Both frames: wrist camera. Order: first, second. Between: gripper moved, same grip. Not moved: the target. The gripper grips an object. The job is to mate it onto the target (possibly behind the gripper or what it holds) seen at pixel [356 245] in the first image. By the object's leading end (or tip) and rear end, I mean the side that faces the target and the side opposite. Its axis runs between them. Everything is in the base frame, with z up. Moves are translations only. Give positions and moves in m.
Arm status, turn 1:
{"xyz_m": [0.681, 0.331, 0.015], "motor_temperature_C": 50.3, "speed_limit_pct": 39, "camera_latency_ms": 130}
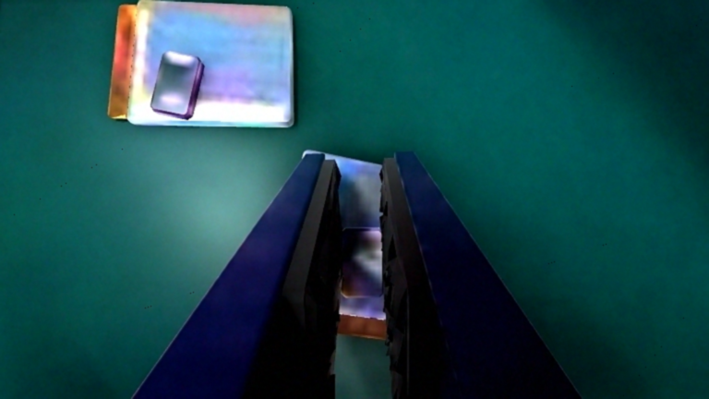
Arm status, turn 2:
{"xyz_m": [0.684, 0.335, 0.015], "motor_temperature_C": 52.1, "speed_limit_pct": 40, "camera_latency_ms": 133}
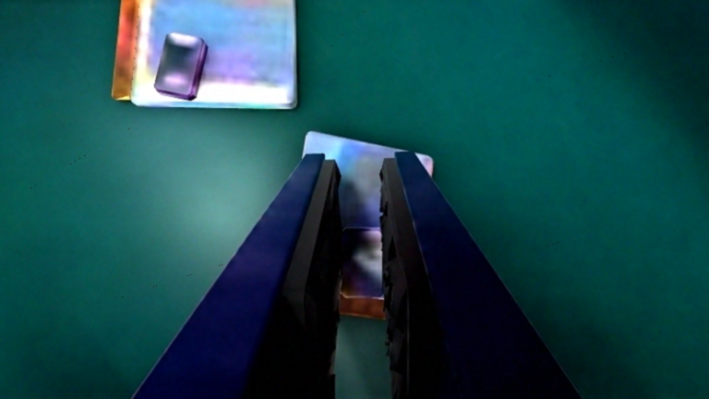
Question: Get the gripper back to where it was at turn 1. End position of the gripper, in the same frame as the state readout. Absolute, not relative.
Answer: [0.681, 0.331, 0.015]

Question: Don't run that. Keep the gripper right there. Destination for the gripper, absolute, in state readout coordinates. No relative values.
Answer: [0.684, 0.335, 0.015]

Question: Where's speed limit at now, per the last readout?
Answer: 40%
